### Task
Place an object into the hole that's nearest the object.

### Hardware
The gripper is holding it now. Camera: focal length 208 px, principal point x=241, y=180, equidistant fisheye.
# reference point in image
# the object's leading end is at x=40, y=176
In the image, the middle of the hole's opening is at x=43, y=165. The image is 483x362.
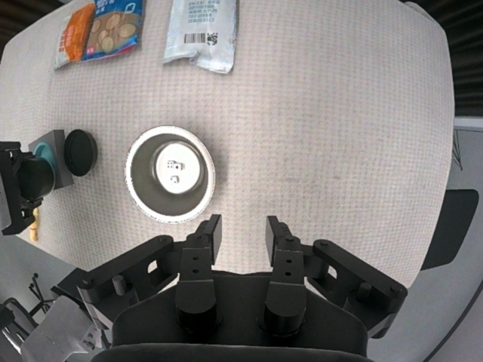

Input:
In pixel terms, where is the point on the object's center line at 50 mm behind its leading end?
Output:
x=26, y=181
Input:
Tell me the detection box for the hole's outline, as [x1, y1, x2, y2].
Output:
[34, 144, 53, 184]
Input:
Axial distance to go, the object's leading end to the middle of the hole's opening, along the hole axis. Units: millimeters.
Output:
Hard to tell at this size: probably 0 to 21 mm. A closer look would settle it.
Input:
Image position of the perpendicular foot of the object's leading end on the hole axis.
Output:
x=37, y=166
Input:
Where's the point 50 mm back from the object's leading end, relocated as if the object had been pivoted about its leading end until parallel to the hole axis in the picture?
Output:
x=21, y=182
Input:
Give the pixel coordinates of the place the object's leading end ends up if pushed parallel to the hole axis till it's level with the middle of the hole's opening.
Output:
x=46, y=175
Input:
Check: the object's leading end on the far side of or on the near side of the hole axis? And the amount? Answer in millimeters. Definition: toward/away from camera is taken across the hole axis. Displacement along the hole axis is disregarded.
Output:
Hard to tell from this view: somewhere between 7.0 mm to the near side and 10.0 mm to the far side. I'd look again from closer, or from another side.
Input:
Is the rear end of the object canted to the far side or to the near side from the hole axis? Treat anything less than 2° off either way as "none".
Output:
near side
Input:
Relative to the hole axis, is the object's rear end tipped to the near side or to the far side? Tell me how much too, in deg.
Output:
near side, 20°
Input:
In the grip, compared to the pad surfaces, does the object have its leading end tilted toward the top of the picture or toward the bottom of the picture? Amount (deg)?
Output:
down, 1°
